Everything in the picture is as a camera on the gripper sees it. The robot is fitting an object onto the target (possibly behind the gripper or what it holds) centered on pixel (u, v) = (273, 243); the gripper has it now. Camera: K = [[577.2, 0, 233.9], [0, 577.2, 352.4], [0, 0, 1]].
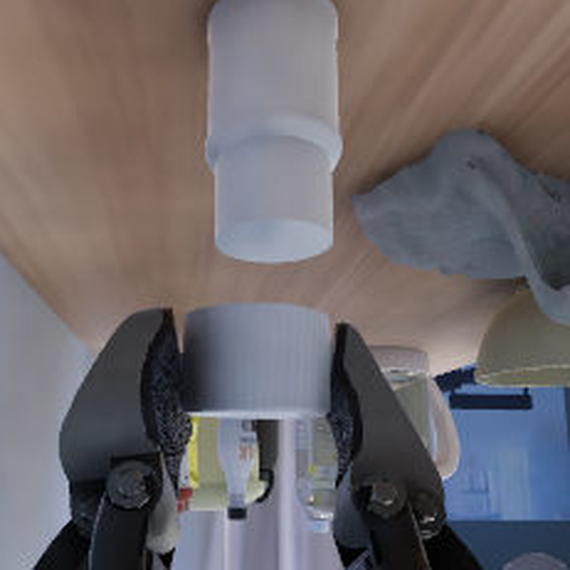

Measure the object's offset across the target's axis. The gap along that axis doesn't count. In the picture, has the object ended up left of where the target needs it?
Yes
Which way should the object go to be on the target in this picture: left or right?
right
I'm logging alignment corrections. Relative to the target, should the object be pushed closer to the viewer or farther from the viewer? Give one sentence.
It should be pushed farther from the viewer.
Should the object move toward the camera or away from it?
away
